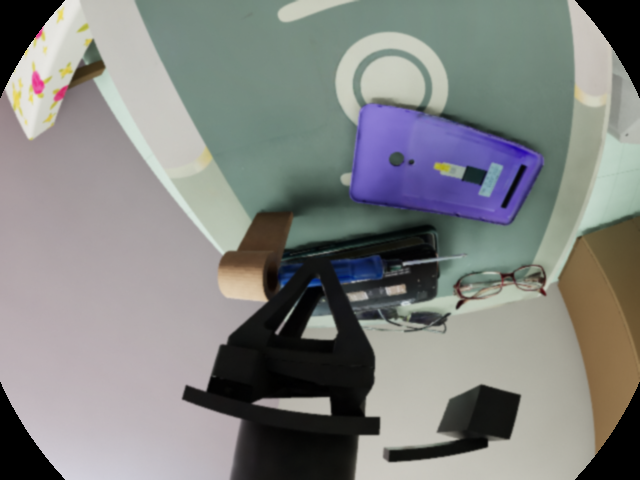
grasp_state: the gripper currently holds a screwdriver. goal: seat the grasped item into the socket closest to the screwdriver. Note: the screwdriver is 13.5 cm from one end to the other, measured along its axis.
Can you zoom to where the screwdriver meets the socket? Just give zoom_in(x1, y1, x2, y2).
zoom_in(260, 210, 390, 340)
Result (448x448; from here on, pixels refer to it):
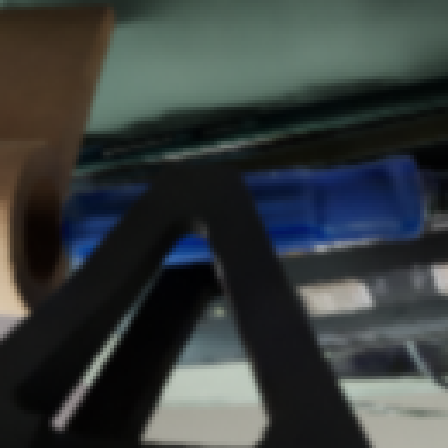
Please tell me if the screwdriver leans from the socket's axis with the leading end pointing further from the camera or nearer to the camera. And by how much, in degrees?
5° nearer
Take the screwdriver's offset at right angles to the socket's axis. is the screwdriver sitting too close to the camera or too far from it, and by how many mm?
too far from the camera, 5 mm
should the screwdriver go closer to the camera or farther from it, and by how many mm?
closer to the camera, 5 mm
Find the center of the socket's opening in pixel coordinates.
(44, 230)
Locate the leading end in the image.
(65, 230)
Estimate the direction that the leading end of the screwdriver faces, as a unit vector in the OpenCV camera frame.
[-0.99, 0.11, 0.07]
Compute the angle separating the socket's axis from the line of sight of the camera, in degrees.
69
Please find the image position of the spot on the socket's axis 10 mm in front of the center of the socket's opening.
(93, 232)
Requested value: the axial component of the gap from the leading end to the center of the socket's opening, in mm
3
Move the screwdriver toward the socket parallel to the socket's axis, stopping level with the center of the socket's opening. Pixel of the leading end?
(53, 230)
